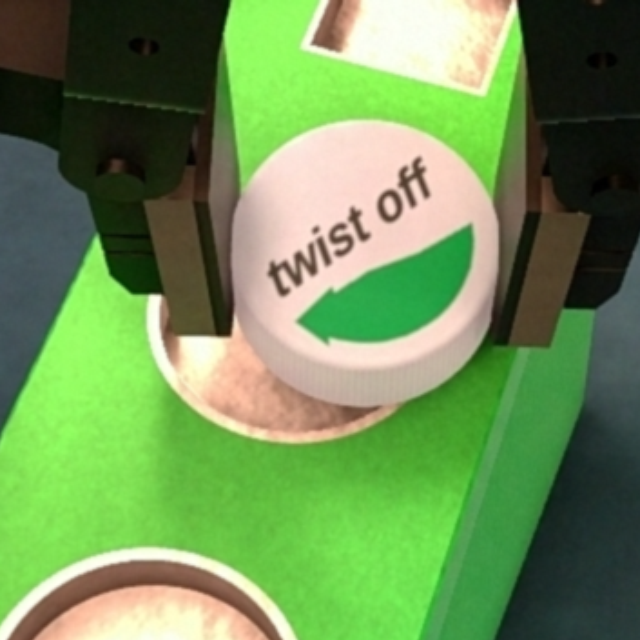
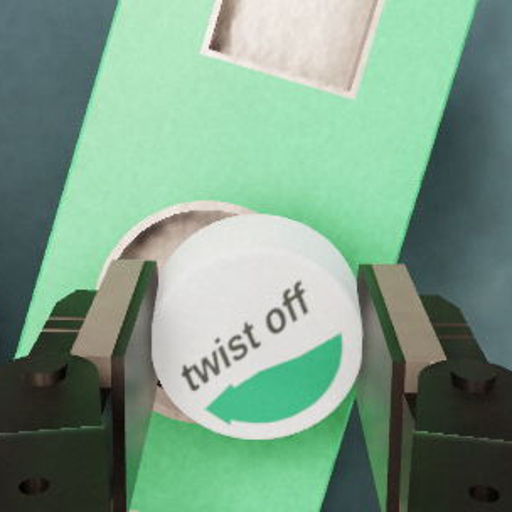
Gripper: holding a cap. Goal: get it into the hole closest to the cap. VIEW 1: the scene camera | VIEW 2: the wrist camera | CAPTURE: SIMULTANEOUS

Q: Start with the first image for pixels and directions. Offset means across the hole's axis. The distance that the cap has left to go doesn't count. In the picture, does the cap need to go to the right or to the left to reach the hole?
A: It needs to go to the left.
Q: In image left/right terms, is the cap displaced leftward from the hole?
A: No
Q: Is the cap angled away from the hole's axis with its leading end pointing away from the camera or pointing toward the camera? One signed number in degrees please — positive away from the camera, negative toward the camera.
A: 12.2
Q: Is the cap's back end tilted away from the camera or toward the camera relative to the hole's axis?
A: toward
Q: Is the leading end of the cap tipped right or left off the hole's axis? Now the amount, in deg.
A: right, 0.6°
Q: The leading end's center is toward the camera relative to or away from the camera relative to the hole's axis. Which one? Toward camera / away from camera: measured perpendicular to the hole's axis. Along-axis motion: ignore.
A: away
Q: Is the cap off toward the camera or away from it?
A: away
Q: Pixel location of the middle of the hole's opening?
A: (296, 312)
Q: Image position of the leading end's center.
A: (363, 280)
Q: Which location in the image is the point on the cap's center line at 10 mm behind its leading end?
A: (365, 248)
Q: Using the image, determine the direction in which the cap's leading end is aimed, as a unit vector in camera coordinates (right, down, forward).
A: [0.00, 0.29, 0.96]
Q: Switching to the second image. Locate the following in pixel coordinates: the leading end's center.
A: (256, 309)
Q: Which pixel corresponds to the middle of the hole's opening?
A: (206, 313)
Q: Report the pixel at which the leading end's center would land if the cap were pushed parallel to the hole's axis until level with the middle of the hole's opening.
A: (256, 302)
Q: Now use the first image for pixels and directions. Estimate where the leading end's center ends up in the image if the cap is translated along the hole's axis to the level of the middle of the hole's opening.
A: (362, 301)
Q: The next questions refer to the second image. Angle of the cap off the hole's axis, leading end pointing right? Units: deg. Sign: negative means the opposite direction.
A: 0.4
